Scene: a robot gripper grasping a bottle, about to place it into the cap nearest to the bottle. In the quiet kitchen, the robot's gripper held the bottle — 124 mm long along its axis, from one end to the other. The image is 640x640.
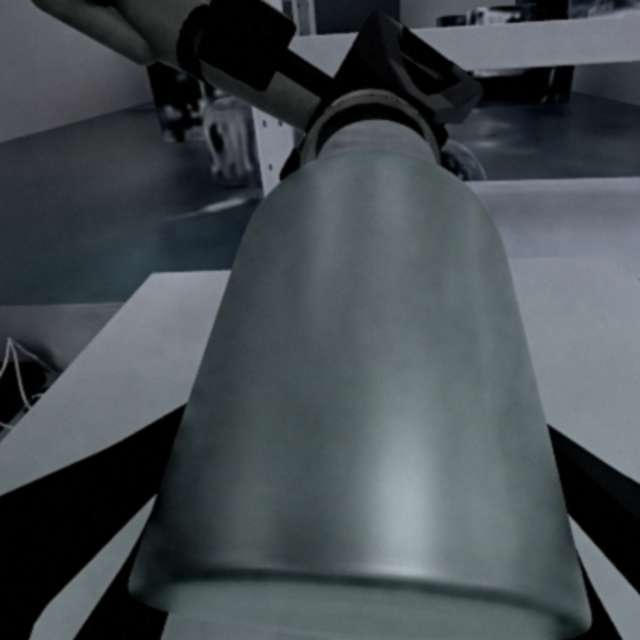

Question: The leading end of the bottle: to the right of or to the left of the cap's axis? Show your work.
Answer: Leading end at [375, 175], cap at [369, 170]
Gap along the axis ≈ 8.7 mm
Pushed straight in, it lands at [375, 169]
Its miss has a component of 5.9 px to the right
Scale that way ≈ 2.74 px/mm
Offset = 5.9 / 2.74 = 2.2 mm
=> Right
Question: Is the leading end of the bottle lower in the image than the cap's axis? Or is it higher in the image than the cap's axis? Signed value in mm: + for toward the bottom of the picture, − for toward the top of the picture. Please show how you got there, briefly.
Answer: Leading end at [375, 175], cap at [369, 170]
Gap along the axis ≈ 8.7 mm
Pushed straight in, it lands at [375, 169]
Its miss has a component of 1.1 px toward the top of the picture
Scale that way ≈ 2.72 px/mm
Offset = 1.1 / 2.72 = 0.4 mm
=> -0.4
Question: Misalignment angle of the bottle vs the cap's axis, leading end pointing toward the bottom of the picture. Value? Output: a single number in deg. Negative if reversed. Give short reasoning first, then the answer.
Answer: Leading end at [375, 175]
50 mm back along its center line: [370, 282]
If it were straight, that would be at [375, 227]
The difference has a component of 59.7 px toward the bottom of the picture
At about 3.47 px/mm, that's 59.7 / 3.47 = 17.2 mm
Its tail end leans asin(17.2 / 50) = 20° that way, so its leading end points toward the top of the picture
=> -20
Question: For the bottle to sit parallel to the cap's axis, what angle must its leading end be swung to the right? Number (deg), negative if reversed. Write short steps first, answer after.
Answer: Leading end at [375, 175]
50 mm back along its center line: [370, 282]
If it were straight, that would be at [375, 227]
The difference has a component of 3.2 px to the left
At about 3.83 px/mm, that's 3.2 / 3.83 = 0.8 mm
Its tail end leans asin(0.8 / 50) = 1° that way, so its leading end points to the right
=> -1
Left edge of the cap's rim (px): [305, 169]
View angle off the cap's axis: 14°
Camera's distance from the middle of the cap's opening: 17.0 cm
